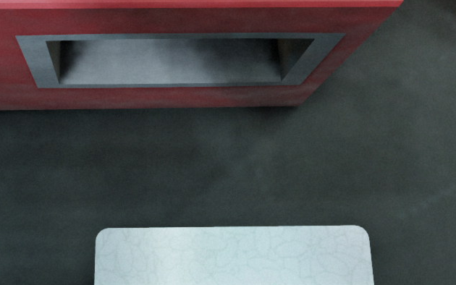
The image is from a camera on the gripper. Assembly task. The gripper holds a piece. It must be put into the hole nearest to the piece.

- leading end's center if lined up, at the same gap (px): (182, 234)
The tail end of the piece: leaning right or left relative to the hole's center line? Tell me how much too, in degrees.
left, 1 deg
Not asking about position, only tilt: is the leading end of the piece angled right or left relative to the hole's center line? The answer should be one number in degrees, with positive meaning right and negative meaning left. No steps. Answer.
1
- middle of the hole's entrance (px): (176, 63)
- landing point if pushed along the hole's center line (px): (218, 67)
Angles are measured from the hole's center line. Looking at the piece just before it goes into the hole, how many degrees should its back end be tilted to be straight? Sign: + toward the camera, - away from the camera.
-2°
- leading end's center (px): (227, 234)
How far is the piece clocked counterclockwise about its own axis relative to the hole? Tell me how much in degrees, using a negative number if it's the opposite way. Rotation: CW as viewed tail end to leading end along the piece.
6
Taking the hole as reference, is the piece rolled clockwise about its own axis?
no
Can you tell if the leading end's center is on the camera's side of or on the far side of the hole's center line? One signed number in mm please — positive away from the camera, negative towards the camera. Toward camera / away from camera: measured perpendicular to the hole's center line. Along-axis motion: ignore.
3.2
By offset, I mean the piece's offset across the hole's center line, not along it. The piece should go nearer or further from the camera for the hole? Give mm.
Nearer, 3.2 mm.
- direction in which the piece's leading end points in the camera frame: [0.00, -0.94, 0.35]
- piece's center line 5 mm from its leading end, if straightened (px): (229, 268)
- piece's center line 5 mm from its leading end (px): (229, 268)
